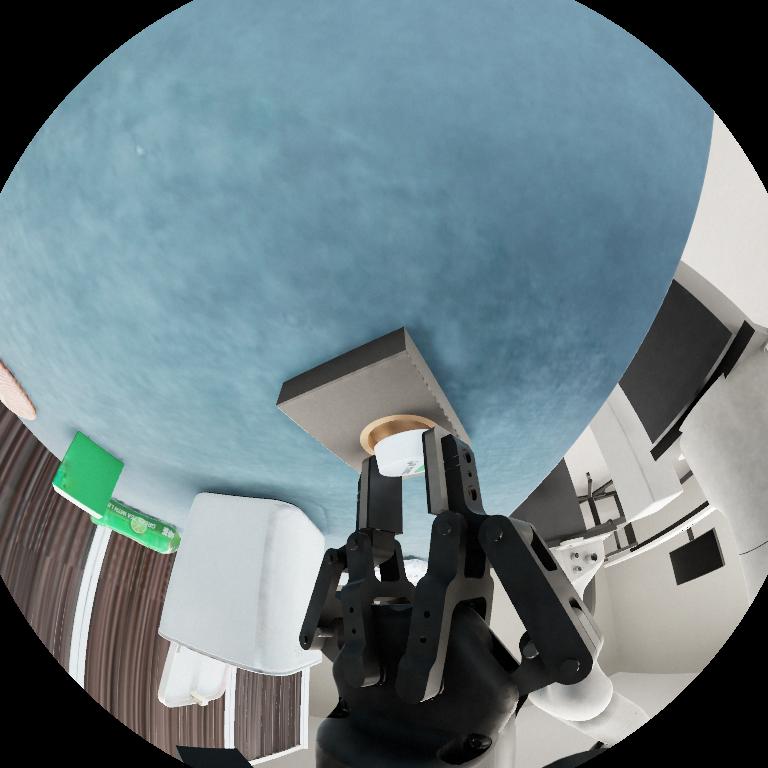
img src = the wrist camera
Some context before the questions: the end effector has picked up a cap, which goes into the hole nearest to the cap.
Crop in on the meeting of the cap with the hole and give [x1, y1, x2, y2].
[350, 370, 500, 520]
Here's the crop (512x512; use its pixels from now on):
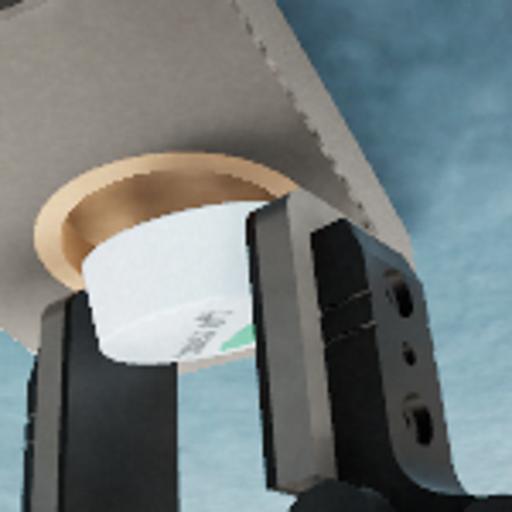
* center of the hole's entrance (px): [177, 241]
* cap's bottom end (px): [198, 249]
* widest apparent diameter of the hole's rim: 235 px
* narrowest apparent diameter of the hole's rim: 130 px
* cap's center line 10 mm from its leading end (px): [213, 316]
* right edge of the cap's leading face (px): [312, 225]
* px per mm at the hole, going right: 6.6
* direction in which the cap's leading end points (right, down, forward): [-0.17, -0.85, 0.50]
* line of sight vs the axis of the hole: 56°
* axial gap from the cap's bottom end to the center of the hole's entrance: 7.0 mm
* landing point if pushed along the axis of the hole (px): [196, 208]
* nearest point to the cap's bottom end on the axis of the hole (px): [178, 280]
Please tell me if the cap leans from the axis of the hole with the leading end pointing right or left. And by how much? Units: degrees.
left, 9°
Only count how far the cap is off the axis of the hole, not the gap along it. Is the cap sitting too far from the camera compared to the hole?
No
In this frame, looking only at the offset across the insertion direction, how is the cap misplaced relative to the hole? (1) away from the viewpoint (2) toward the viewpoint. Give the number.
2
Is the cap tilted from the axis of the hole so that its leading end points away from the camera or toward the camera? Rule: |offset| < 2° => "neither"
toward
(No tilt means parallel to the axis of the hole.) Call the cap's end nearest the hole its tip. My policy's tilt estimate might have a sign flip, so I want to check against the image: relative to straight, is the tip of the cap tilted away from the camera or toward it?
The tip is tilted toward the camera.
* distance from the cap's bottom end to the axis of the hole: 8.9 mm
